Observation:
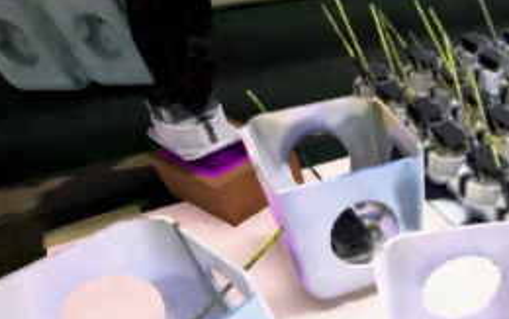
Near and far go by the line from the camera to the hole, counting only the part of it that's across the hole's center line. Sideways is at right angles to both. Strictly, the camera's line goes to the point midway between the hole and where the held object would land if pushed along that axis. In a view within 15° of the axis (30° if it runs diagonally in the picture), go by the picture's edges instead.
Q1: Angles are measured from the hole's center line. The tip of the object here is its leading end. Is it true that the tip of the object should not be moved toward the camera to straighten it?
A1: No
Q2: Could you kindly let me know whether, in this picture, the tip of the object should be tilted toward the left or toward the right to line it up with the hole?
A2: The tip should be tilted toward the right.
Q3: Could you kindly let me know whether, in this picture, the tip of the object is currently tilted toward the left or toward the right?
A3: The tip is tilted toward the left.
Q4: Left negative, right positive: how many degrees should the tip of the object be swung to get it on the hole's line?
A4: 3°
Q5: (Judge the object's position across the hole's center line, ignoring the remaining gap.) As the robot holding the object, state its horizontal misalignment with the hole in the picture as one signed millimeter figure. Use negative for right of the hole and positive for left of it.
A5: +8.7 mm
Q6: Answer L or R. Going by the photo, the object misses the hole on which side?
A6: L
